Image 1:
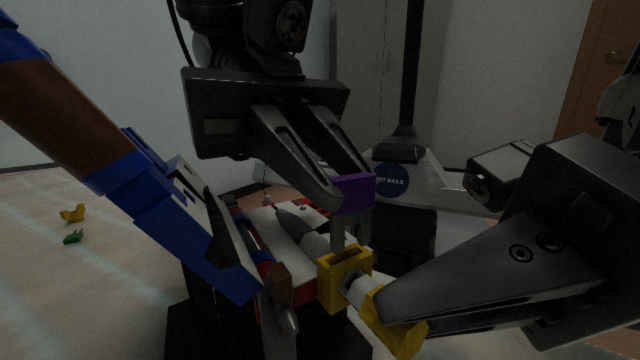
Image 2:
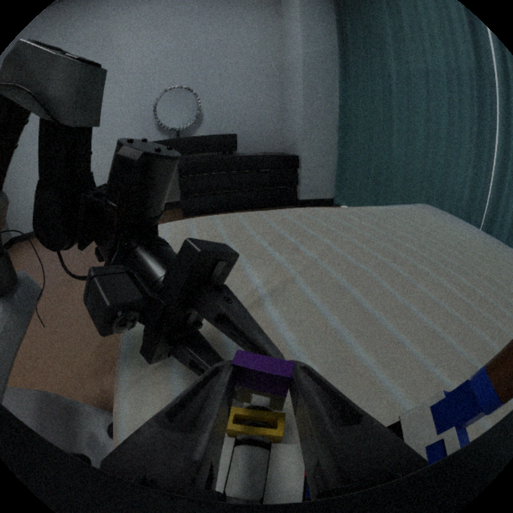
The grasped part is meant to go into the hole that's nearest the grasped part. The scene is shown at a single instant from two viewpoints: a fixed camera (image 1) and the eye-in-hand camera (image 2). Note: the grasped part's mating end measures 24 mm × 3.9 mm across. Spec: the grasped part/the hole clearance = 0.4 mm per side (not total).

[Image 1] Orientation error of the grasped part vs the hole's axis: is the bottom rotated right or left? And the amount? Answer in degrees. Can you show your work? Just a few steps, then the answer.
Bottom at [350, 249]
30 mm back along its center line: [351, 199]
If it were straight, that would be at [351, 199]
The difference has a component of 0.4 px left
At about 1.94 px/mm, that's 0.4 / 1.94 = 0.2 mm
Its upper end leans asin(0.2 / 30) = 0° that way
Final answer: 0 deg
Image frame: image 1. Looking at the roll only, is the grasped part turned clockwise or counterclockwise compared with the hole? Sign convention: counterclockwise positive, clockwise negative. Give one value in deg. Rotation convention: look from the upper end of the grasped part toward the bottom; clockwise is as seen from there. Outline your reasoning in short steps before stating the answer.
Across its bottom, its midline runs from [332, 254] to [367, 243]
Matched to the hole, that would run from [334, 256] to [365, 242]
So it's rolled about 8° clockwise
Final answer: -8
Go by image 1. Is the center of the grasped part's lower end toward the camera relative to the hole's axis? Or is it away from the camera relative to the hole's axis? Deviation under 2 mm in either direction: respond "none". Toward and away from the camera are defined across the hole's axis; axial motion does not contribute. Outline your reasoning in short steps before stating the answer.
Image 1: bottom at [350, 249], hole at [344, 255]
Image 2: bottom at [260, 405], hole at [255, 421]
Let g be the gap along the axis, d the offset away from image 1's camera, and s the offset to the right in image 1
s ≈ 3.3 mm
In image 1 it looks 3.7 mm out along the axis: 0.81 g + 0.59 d - 0.01 s = 3.7
In image 2 it looks 9.6 mm out along the axis: 0.33 g - 0.63 d + 0.71 s = 9.6
Solving: g = 9.4 mm, d = -6.6 mm
Final answer: Toward
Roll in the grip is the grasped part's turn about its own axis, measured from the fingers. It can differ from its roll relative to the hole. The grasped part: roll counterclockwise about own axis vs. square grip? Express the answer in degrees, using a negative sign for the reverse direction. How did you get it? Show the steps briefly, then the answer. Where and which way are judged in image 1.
Across its bottom, its midline runs from [332, 254] to [367, 243]
Square in the fingers, that would run from [336, 257] to [363, 241]
So it's rolled about 15° clockwise
Final answer: -15
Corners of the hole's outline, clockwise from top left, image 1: [324, 260], [356, 246], [363, 251], [330, 266]
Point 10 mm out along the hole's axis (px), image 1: [345, 241]
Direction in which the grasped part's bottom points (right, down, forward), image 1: [0.03, 0.96, 0.29]
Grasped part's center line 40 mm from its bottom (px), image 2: [263, 366]
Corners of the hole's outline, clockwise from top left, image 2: [234, 413], [278, 419], [277, 429], [232, 423]
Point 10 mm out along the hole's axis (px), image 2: [255, 416]
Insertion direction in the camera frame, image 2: [0.00, 0.88, 0.48]
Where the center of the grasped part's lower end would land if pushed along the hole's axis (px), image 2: [260, 411]
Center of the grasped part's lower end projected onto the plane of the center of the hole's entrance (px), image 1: [350, 263]
